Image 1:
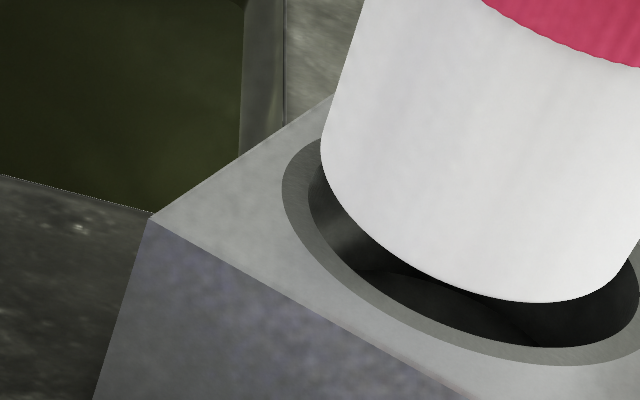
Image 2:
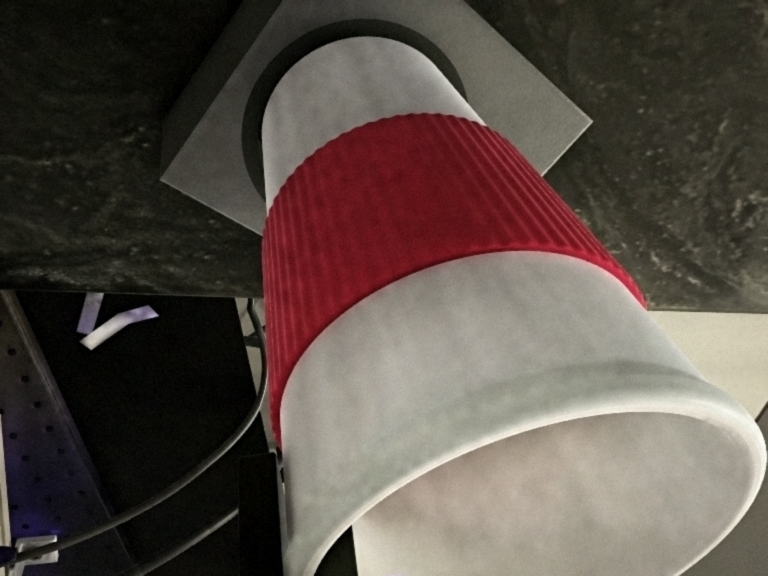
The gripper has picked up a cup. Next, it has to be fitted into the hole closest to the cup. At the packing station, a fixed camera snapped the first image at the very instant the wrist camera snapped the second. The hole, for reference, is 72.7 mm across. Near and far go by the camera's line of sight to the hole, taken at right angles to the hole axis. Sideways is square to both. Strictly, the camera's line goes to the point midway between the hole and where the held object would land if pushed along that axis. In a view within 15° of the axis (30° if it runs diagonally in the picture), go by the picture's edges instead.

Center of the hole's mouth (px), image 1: [475, 238]
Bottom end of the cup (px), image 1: [473, 194]
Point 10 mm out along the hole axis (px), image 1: [491, 199]
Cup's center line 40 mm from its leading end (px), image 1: [544, 40]
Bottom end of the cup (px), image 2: [359, 131]
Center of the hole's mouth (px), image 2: [359, 139]
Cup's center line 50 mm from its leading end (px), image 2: [392, 213]
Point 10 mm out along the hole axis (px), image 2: [364, 150]
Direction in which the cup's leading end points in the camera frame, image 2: [-0.22, -0.65, 0.72]
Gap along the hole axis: 6.8 mm
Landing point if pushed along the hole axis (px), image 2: [355, 123]
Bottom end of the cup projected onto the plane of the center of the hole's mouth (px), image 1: [462, 221]

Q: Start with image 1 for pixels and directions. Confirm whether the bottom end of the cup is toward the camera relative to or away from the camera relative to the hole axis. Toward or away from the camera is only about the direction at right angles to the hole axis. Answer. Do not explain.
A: Away

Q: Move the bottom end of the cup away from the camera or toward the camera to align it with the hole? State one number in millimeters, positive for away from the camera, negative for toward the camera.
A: -4.8

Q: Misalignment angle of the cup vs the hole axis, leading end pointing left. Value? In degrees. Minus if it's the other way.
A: 2.5

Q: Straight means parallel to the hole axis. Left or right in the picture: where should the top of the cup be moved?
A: Left

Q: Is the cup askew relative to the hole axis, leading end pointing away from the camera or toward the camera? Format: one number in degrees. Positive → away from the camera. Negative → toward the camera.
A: 5.4

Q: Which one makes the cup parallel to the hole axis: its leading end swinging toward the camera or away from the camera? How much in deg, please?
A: Toward, 5.4 degrees
